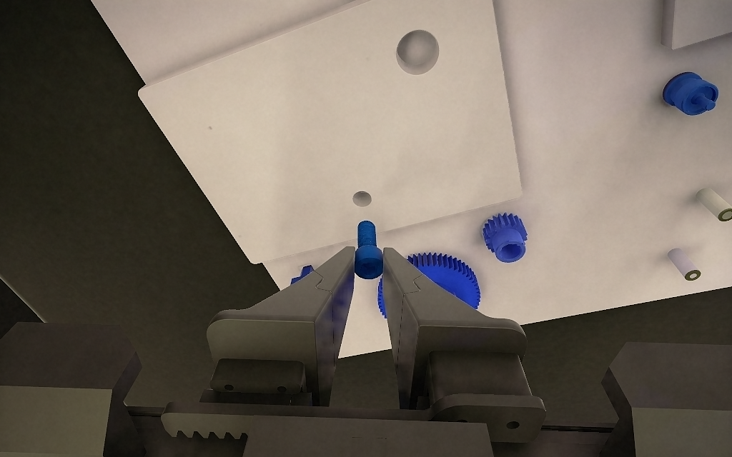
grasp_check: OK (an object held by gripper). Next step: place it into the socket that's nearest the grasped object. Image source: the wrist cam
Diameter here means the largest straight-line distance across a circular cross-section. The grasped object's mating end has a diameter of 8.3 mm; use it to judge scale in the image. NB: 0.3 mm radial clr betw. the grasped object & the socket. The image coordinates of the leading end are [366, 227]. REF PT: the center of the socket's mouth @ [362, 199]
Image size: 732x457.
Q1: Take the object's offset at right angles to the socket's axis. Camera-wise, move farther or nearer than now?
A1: Nearer

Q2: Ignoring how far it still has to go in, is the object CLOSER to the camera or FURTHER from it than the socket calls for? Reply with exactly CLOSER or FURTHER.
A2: FURTHER

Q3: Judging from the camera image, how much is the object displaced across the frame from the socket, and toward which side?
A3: 3.2 mm toward the right

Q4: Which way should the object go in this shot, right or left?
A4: It should go left.

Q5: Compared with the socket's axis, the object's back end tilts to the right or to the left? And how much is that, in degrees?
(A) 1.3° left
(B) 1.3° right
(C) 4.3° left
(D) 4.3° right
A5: D

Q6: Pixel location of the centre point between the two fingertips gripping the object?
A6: [372, 253]

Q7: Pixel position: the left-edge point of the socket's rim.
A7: [352, 198]

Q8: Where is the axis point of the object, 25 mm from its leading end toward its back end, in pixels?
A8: [368, 263]

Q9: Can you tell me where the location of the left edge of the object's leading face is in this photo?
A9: [357, 227]

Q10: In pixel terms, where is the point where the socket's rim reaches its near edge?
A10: [362, 191]

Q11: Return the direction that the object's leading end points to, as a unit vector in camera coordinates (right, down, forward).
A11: [-0.03, -0.61, 0.79]

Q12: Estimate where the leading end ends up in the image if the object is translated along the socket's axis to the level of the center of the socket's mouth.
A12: [368, 201]
